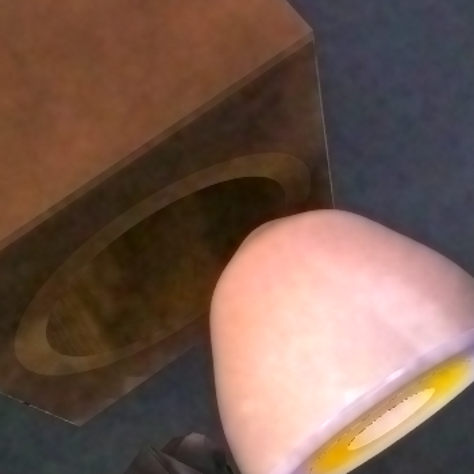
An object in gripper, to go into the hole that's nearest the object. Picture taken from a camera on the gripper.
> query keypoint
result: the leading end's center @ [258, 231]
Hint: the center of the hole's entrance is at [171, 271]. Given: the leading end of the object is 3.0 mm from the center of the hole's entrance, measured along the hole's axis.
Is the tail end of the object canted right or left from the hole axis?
left
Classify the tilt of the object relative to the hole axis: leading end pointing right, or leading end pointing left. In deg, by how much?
2 degrees right
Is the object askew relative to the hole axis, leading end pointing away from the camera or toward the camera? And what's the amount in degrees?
2 degrees away
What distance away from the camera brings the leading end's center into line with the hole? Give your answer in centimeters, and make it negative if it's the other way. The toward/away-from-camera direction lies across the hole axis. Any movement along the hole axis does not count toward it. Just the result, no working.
+0.1
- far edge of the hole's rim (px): [202, 303]
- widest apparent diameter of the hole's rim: 281 px
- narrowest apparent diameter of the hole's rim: 103 px
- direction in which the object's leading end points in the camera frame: [-0.51, -0.73, 0.46]
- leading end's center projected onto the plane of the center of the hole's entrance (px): [247, 215]
